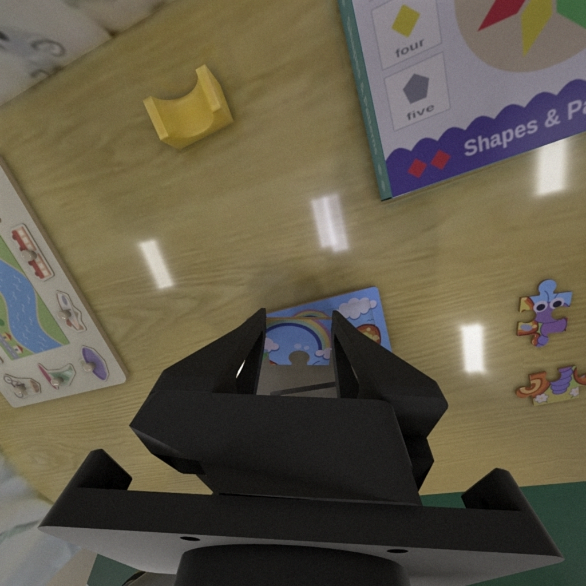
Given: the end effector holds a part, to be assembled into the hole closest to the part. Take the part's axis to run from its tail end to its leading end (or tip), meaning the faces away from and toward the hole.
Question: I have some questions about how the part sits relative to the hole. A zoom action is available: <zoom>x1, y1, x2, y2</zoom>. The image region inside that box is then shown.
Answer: <zoom>240, 260, 420, 440</zoom>
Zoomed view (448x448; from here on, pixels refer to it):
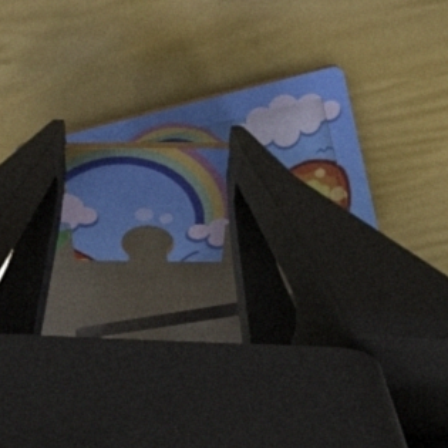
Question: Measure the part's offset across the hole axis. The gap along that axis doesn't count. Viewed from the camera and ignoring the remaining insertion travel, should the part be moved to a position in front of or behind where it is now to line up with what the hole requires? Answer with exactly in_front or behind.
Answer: in_front
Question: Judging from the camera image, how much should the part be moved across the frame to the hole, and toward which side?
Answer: 4 mm toward the right
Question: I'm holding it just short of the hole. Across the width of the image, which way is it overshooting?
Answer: To the left.
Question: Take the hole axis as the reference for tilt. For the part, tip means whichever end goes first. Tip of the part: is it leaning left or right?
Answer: Left.
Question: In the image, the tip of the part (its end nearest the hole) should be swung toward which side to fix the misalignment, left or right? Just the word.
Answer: right
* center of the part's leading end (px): x=148, y=258
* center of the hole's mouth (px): x=188, y=316
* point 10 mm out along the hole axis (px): x=179, y=297
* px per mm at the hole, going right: 3.3
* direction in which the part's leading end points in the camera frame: [0.03, 0.84, 0.55]
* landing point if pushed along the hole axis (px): x=172, y=310
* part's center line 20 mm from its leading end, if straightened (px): x=126, y=211
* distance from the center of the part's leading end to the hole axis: 6 mm
